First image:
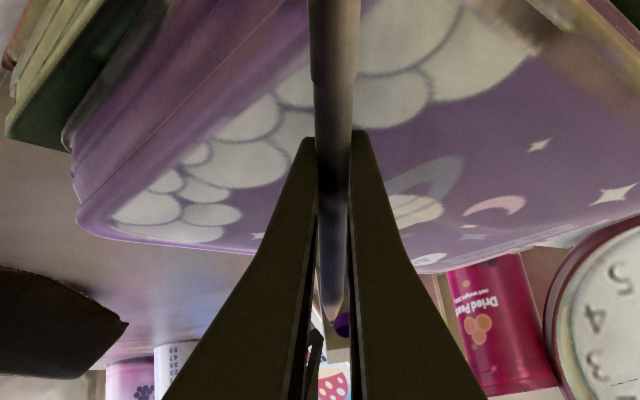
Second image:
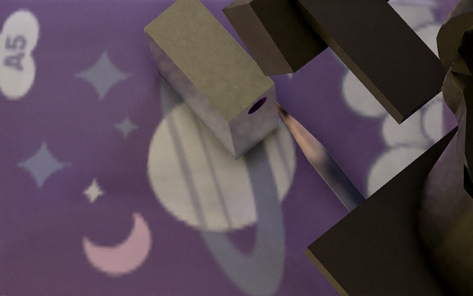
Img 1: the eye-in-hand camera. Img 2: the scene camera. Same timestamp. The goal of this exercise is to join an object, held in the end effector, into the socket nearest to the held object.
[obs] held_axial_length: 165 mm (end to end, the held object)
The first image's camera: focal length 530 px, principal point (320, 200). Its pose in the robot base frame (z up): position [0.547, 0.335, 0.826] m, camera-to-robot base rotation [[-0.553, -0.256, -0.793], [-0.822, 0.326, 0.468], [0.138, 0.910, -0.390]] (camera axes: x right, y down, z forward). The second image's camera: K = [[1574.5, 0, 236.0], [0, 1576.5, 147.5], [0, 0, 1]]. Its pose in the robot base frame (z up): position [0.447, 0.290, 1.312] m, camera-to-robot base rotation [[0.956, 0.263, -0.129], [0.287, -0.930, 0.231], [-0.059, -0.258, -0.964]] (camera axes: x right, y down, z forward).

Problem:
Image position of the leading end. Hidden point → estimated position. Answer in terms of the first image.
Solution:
(331, 324)
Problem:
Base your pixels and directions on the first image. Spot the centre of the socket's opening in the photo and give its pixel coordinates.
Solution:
(346, 325)
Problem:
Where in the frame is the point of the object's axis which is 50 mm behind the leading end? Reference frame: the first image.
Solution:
(331, 256)
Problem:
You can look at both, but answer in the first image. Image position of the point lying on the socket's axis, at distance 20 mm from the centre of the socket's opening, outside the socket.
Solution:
(348, 314)
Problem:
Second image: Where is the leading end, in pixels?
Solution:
(275, 102)
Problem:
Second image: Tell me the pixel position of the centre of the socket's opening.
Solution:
(257, 105)
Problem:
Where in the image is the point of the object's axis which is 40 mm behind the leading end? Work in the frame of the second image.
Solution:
(348, 194)
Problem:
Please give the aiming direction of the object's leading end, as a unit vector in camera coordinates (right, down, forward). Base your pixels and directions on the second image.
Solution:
[-0.63, -0.78, 0.05]
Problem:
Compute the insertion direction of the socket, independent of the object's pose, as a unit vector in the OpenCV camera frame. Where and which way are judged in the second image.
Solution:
[-0.65, -0.73, 0.23]
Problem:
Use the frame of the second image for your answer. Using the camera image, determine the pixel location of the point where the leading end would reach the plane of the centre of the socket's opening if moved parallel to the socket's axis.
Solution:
(269, 96)
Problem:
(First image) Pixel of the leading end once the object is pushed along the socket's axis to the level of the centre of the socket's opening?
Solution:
(331, 325)
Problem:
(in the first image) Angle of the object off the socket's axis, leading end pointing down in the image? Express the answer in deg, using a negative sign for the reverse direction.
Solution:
11.2
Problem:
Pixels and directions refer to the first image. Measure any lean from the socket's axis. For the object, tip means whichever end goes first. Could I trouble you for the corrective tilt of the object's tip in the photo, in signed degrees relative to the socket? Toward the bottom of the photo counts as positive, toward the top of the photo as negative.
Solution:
-11.2°
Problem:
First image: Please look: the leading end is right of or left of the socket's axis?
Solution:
left
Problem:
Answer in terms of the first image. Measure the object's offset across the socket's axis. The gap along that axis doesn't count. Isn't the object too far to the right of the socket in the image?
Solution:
No
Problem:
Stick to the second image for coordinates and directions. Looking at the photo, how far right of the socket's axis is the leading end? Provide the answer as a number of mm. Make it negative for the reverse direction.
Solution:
5.2
